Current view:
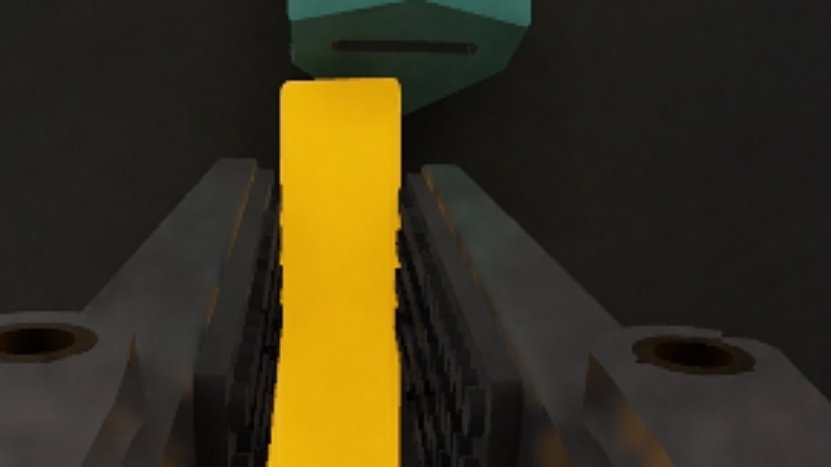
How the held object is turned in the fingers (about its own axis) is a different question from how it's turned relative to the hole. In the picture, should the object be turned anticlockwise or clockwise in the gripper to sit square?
clockwise

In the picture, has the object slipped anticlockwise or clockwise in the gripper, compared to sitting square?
anticlockwise

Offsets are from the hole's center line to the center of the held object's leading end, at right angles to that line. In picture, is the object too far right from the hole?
No

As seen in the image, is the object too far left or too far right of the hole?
Too far left

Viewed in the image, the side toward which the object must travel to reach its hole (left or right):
Right

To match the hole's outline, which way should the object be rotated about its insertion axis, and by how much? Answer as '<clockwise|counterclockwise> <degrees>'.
clockwise 9.3

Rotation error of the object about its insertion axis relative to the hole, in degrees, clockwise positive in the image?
-9.3

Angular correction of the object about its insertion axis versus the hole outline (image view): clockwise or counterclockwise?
clockwise

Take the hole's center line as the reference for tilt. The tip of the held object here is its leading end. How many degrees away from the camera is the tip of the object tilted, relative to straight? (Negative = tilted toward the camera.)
7.6°

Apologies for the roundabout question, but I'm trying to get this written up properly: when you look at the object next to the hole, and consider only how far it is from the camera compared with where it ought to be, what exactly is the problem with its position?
It's too far from the camera
